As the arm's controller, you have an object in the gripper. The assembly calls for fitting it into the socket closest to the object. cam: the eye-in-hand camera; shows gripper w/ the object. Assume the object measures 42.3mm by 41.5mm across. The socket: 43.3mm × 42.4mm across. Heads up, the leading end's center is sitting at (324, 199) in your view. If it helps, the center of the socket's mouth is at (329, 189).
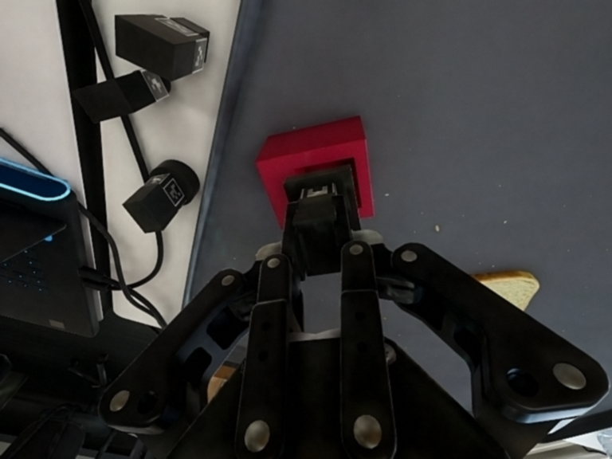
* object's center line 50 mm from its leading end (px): (321, 237)
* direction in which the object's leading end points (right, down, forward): [0.08, -0.49, 0.87]
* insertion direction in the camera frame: [0.08, -0.63, 0.77]
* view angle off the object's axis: 23°
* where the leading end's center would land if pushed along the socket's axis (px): (324, 184)
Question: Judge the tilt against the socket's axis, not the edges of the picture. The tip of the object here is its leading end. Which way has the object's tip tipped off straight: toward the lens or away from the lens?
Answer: Away from the lens, by 10°.
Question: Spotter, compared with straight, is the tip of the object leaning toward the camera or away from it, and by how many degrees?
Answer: Away from the camera, 10°
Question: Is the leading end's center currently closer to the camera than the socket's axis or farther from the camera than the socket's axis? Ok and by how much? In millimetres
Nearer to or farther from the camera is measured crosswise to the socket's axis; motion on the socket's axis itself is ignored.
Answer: closer, 4.2 mm
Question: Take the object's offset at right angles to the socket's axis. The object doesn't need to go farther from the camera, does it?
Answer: Yes, it does.
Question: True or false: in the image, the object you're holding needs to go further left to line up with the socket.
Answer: False
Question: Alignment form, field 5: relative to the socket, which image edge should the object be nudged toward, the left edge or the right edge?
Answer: Right edge
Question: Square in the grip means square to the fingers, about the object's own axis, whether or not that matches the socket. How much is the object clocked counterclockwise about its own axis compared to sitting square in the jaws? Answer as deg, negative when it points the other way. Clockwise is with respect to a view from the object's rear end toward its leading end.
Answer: 1
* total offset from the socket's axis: 5.3 mm
